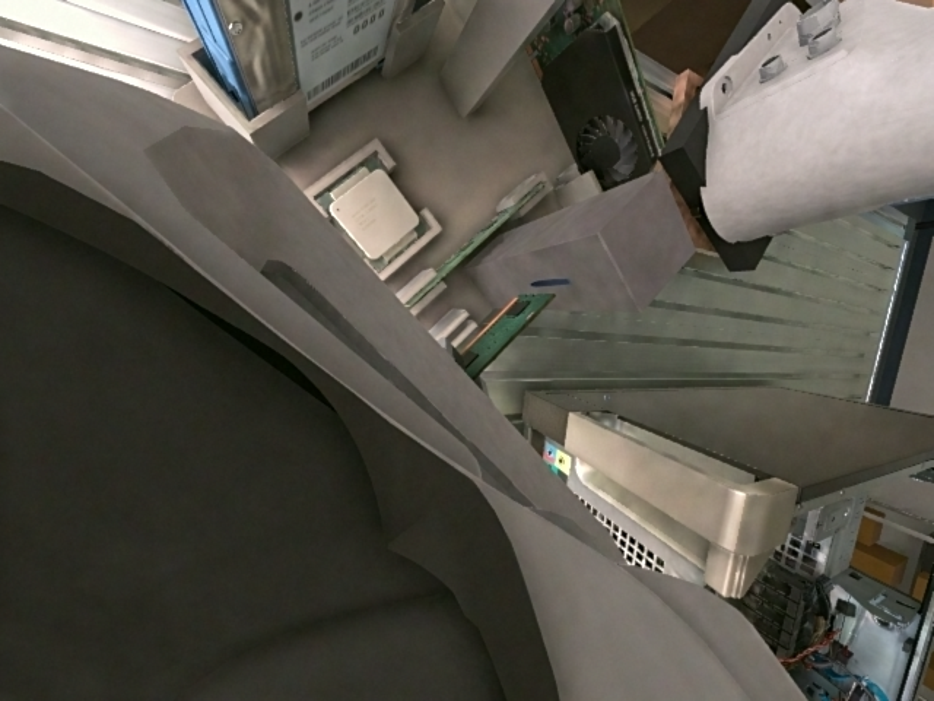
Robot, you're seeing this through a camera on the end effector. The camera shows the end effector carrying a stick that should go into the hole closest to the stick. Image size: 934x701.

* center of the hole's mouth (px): [547, 282]
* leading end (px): [536, 294]
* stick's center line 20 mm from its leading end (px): [509, 322]
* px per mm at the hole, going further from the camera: 1.0
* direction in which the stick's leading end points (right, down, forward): [0.69, -0.70, 0.18]
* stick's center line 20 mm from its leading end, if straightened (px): [509, 322]
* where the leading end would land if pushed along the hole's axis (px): [553, 277]

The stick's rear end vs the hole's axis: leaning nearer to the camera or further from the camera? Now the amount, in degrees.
1 degree further

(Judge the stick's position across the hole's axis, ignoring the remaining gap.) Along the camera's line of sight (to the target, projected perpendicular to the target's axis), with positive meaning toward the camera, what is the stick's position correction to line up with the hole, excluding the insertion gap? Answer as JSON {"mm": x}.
{"mm": -8}
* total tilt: 1 degree
